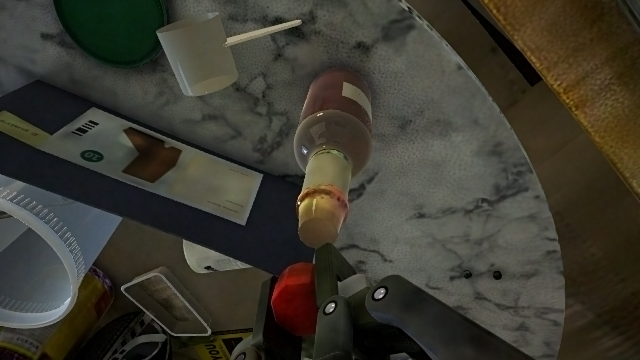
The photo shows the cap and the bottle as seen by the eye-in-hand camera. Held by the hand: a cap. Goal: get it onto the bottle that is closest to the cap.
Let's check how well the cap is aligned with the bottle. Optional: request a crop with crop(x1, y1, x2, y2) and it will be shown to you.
crop(230, 180, 390, 340)
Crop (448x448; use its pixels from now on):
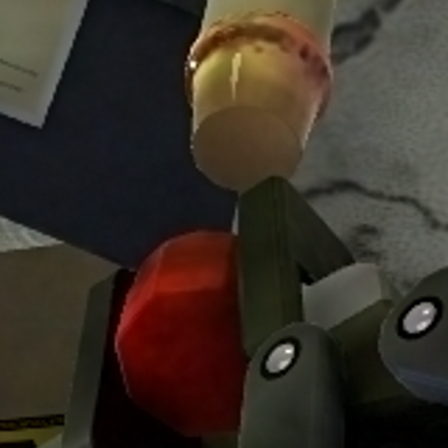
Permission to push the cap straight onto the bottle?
Not yet. Tilt the cap's tail end 12° to the far side, pivoting on its leading end. Shift the cap 7.8 mm to the near side. Then slide it straight on.
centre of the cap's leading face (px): (213, 303)
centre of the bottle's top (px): (246, 150)
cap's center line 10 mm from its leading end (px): (207, 344)
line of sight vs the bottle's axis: 39°
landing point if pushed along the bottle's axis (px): (233, 185)
